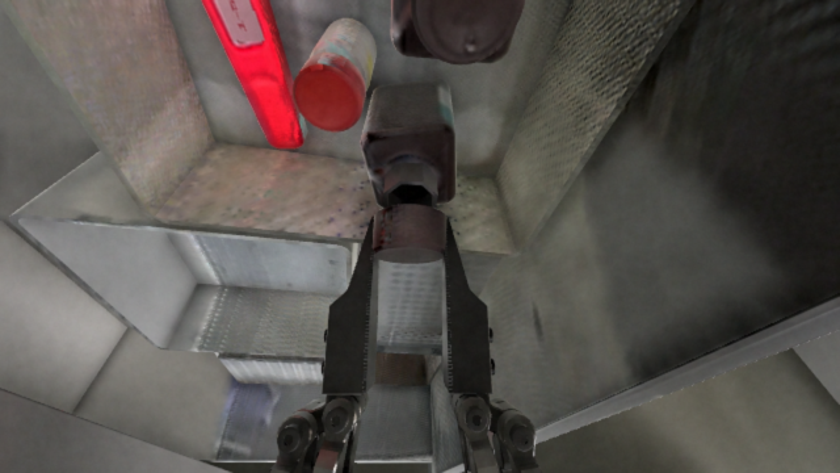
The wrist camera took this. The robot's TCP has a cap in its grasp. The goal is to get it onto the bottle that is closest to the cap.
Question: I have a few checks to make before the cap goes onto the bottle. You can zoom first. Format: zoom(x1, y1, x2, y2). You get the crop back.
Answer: zoom(340, 150, 480, 290)
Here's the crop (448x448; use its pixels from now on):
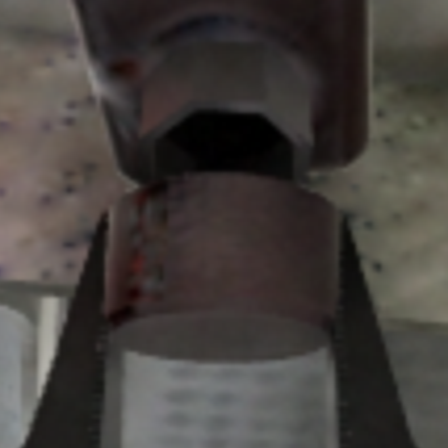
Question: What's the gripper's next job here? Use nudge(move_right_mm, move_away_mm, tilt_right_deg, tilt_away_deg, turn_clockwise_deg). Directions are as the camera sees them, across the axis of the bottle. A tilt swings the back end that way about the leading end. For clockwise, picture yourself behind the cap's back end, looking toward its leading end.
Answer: nudge(-0.2, -0.1, 1, -25, 0)
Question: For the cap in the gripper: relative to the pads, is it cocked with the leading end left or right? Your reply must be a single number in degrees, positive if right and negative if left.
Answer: 0
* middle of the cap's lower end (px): (225, 215)
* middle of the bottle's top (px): (224, 168)
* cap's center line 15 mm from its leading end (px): (223, 339)
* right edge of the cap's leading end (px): (341, 218)
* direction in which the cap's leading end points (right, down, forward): [0.01, -0.96, 0.29]
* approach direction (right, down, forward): [-0.01, -0.75, 0.67]
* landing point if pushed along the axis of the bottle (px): (226, 168)
